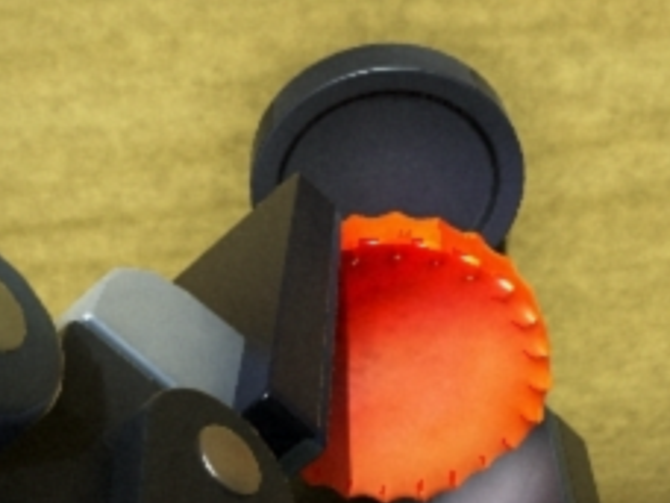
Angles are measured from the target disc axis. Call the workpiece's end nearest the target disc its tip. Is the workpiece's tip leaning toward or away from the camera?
It's leaning away from the camera.
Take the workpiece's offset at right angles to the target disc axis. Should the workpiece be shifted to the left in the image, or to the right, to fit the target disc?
It should be shifted to the right.
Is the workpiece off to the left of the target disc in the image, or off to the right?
It's off to the left.
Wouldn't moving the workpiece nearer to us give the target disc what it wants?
Yes
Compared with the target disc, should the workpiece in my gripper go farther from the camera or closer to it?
It should go closer to the camera.
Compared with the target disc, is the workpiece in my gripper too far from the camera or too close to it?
It's too far from the camera.
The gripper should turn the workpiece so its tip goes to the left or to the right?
So the tip goes to the left.
